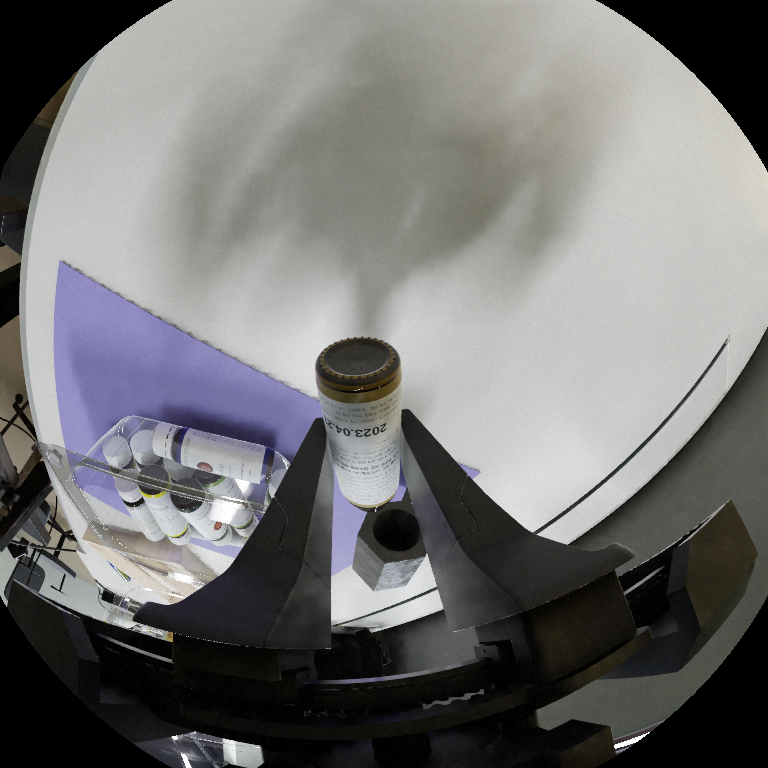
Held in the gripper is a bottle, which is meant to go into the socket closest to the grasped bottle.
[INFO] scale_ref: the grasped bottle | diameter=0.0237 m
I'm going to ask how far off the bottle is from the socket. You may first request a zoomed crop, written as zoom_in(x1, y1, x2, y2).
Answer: zoom_in(160, 240, 470, 550)
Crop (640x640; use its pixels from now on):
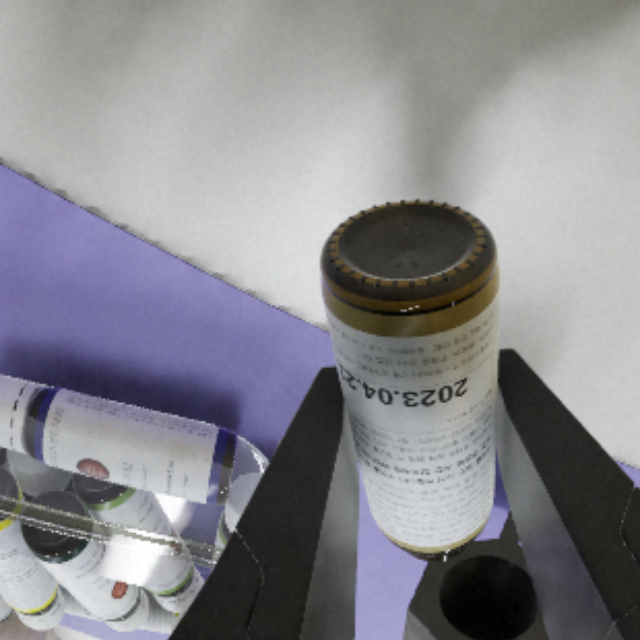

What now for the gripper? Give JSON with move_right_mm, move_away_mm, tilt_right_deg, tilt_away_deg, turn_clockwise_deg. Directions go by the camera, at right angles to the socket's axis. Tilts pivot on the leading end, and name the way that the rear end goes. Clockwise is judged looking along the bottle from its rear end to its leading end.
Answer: {"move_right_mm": 16.3, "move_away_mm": 6.1, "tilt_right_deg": 8, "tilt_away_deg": 7, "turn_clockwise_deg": 0}

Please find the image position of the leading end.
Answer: (434, 527)

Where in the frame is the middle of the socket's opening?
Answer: (489, 597)

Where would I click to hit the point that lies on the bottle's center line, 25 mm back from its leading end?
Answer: (426, 455)

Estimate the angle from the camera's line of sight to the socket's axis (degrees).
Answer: 30

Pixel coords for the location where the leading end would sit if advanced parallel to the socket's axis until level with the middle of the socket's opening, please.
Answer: (420, 600)
